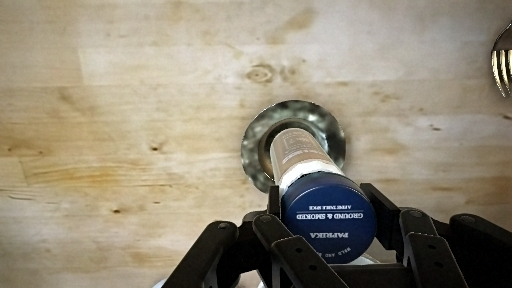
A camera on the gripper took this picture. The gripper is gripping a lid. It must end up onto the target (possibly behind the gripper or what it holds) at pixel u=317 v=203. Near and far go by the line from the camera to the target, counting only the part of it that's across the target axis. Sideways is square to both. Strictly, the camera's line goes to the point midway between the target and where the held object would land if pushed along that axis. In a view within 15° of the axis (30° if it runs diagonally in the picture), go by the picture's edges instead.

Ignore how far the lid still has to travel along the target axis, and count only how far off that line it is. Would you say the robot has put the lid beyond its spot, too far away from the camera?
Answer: Yes

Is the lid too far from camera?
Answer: Yes

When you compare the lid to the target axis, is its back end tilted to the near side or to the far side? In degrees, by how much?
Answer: near side, 3°

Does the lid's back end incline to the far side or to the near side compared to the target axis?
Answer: near side
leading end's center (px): (322, 213)
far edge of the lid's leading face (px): (339, 247)
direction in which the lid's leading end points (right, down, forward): [0.04, -0.26, 0.97]
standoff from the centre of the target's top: 5.9 mm
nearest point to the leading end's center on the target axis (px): (320, 208)
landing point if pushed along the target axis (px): (320, 207)
